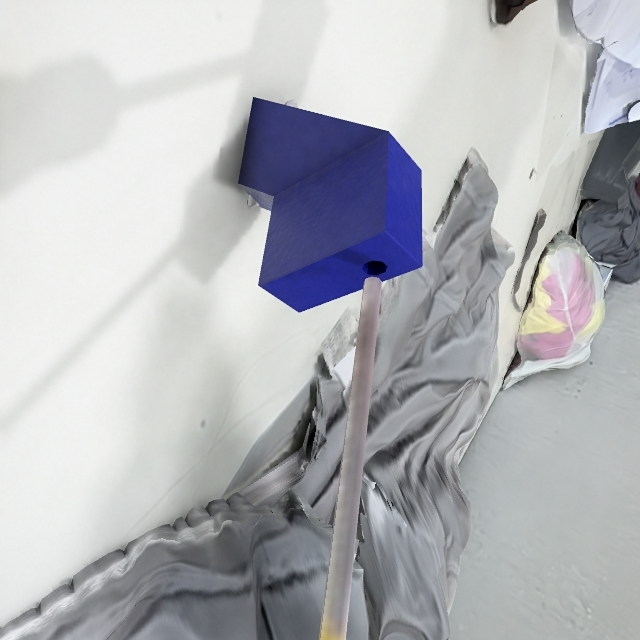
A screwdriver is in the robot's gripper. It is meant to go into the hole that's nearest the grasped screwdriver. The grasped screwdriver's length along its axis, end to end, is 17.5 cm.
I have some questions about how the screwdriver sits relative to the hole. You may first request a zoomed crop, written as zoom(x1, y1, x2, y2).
zoom(270, 200, 450, 380)
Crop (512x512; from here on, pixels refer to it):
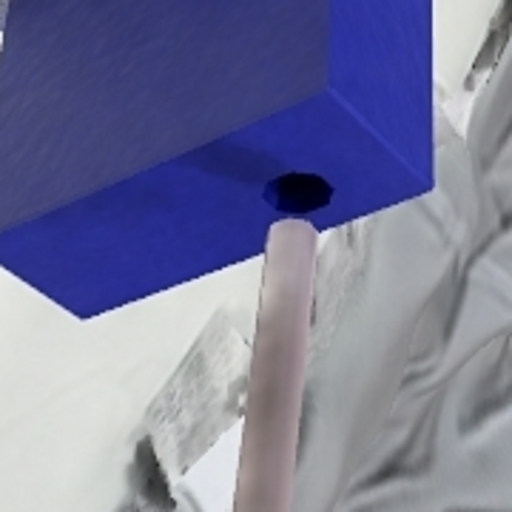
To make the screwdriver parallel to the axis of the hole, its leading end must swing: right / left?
Left
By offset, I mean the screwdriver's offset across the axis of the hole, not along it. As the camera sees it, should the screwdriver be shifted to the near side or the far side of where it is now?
the far side
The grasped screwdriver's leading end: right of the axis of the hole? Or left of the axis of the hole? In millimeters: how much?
0.3 mm left
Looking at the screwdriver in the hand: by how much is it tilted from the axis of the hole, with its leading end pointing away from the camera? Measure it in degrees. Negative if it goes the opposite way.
4.6
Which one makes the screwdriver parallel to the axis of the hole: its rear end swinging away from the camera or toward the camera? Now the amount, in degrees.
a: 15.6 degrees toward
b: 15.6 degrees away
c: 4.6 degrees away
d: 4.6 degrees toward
c
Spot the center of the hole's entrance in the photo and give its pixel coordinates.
(297, 193)
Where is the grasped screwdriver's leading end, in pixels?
(292, 234)
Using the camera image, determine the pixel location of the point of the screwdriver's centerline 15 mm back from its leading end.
(274, 369)
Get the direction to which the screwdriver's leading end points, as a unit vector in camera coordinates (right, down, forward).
[0.16, -0.81, 0.56]
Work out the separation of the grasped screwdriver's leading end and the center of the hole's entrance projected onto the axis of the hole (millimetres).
6.3
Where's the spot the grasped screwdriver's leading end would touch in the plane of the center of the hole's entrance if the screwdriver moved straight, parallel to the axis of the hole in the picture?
(295, 179)
